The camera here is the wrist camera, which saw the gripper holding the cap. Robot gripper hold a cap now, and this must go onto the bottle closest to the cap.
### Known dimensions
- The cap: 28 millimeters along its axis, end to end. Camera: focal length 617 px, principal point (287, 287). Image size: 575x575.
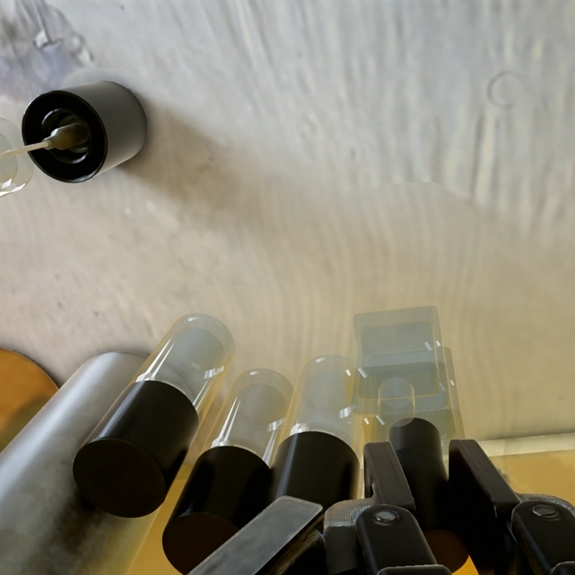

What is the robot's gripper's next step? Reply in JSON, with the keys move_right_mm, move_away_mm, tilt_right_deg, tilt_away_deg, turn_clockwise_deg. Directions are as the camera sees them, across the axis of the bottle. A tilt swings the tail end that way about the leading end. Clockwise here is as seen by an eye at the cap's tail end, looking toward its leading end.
{"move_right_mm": -4.3, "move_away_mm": 2.5, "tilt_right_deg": -10, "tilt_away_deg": -7, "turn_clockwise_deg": 0}
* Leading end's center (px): (410, 471)
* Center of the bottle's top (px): (396, 411)
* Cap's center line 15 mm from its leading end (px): (421, 514)
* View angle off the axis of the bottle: 34°
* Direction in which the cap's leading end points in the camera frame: [-0.01, -0.49, 0.87]
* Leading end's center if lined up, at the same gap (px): (395, 478)
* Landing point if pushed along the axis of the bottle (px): (409, 405)
